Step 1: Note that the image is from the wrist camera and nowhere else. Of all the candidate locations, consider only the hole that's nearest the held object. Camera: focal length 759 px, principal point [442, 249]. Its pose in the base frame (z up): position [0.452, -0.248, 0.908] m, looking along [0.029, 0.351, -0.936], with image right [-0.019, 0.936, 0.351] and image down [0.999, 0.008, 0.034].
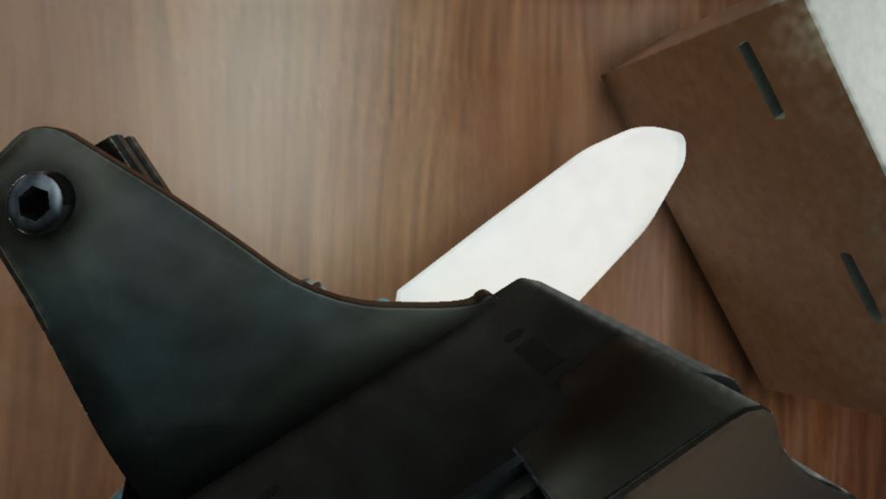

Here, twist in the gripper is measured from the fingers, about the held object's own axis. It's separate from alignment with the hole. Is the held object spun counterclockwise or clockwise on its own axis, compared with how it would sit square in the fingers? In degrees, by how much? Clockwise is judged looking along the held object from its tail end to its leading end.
counterclockwise, 3.8°

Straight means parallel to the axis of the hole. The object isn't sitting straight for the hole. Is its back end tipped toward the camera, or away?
Toward

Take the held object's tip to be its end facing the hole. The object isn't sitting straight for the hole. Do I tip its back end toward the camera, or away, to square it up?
Away

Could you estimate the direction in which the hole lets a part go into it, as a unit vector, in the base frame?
[-0.54, 0.84, 0.00]

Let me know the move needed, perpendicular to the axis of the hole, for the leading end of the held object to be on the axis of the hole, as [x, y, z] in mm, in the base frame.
[-0.6, -0.4, 0.4]

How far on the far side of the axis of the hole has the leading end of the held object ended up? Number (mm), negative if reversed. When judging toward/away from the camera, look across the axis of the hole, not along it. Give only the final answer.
1

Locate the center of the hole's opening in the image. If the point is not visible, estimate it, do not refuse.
[761, 81]

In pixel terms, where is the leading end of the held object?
[683, 138]

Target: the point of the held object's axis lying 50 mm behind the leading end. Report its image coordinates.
[533, 251]

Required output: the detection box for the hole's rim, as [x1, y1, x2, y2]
[739, 41, 784, 119]

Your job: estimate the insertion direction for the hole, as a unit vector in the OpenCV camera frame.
[0.80, -0.53, 0.28]

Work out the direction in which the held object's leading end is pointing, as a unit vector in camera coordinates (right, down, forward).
[0.75, -0.53, 0.39]

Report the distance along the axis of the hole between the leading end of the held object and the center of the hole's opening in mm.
27 mm

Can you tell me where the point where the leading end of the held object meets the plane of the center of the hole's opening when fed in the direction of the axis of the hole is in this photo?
[761, 83]
